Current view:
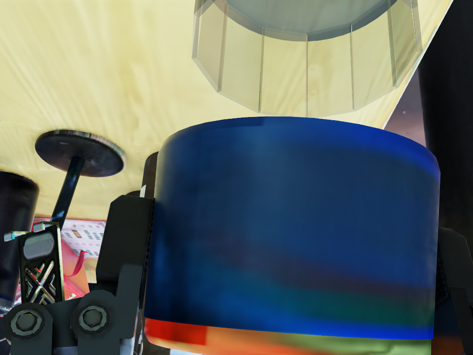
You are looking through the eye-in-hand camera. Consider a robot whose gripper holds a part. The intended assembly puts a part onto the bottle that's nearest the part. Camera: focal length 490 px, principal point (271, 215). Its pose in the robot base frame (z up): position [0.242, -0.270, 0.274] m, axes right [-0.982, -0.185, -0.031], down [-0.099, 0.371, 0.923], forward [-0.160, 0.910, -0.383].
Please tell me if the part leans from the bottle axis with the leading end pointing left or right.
Right

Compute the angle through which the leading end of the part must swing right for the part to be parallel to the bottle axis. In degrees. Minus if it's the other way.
-3

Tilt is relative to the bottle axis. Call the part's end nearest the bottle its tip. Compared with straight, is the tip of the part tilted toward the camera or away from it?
The tip is tilted 12° toward the camera.

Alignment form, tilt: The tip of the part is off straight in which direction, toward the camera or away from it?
The tip is off straight by 12° toward the camera.

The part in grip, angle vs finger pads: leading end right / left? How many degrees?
0°

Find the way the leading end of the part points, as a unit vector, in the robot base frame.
[0.00, -0.21, -0.98]

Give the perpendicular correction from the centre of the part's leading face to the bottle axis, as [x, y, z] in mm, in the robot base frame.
[-0.6, -4.6, 0.0]

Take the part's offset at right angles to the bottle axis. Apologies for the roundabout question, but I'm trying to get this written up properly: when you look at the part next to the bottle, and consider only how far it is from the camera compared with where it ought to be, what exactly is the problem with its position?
It's too far from the camera

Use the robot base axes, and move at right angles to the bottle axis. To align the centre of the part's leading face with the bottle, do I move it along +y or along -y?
-y
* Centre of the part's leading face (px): (296, 167)
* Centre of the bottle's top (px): (305, 55)
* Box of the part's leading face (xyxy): [159, 115, 439, 198]
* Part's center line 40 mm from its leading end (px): (285, 344)
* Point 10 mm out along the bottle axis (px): (304, 88)
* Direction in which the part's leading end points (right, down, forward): [0.07, -0.98, 0.18]
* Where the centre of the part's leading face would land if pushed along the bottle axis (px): (298, 66)
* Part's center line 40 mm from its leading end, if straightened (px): (294, 343)
